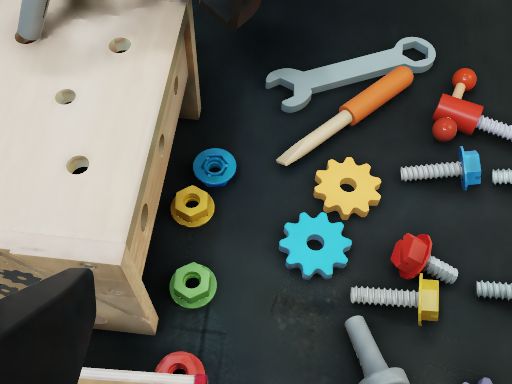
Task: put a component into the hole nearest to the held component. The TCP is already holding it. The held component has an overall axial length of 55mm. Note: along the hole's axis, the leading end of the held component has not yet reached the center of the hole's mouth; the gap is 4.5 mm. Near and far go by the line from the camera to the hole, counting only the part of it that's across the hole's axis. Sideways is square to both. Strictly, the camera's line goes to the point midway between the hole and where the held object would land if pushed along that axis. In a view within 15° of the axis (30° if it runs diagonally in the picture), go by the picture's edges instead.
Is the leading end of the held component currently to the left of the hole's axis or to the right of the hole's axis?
Right
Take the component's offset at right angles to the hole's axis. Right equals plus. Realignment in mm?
-1 mm
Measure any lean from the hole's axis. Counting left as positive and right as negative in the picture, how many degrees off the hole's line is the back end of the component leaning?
-26°
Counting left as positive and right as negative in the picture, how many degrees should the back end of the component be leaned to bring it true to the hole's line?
26°
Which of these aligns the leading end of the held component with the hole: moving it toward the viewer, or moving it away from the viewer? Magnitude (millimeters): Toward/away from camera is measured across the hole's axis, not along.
4 mm away
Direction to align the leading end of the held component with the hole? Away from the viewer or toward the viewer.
Away
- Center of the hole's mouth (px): (27, 35)
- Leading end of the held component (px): (29, 33)
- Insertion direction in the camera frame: [-0.02, 0.52, 0.85]
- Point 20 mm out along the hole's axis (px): (16, 10)
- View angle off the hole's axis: 50°
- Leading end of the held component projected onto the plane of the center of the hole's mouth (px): (31, 38)
